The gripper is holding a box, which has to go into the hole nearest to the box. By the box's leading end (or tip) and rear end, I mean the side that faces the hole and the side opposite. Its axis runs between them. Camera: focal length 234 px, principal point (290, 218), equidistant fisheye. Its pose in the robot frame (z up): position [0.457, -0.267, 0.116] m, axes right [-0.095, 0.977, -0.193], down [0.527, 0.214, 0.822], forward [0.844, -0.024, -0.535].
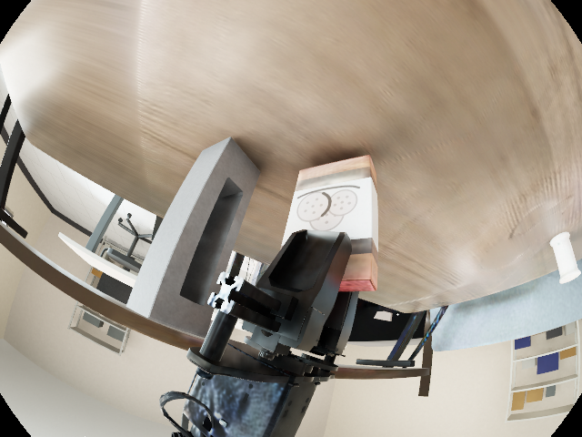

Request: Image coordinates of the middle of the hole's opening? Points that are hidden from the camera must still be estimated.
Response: (214, 236)
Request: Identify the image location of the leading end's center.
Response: (294, 223)
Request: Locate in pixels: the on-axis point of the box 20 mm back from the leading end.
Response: (326, 219)
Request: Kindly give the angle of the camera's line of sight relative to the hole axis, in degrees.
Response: 41°
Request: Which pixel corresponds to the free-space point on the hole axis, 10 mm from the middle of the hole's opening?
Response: (226, 234)
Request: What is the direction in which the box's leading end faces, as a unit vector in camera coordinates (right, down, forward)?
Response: [-0.86, 0.12, 0.49]
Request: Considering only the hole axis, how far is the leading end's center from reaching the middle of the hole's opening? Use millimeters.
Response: 34.4 mm
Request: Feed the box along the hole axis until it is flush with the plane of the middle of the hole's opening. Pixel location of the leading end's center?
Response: (249, 229)
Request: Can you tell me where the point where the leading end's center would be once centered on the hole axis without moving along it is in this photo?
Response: (262, 230)
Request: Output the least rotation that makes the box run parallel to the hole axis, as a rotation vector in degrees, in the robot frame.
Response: [0, 0, 1]
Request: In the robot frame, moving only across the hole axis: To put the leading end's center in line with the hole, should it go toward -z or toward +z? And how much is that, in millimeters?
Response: +z, 19.1 mm
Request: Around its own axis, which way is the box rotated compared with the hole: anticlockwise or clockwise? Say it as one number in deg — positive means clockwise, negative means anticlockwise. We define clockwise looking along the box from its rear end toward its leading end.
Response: +1
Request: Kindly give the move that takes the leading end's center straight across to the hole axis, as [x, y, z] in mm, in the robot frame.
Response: [-19.4, -13.6, 19.1]
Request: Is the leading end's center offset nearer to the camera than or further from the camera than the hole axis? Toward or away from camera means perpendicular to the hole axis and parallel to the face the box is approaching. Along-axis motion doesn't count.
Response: Further
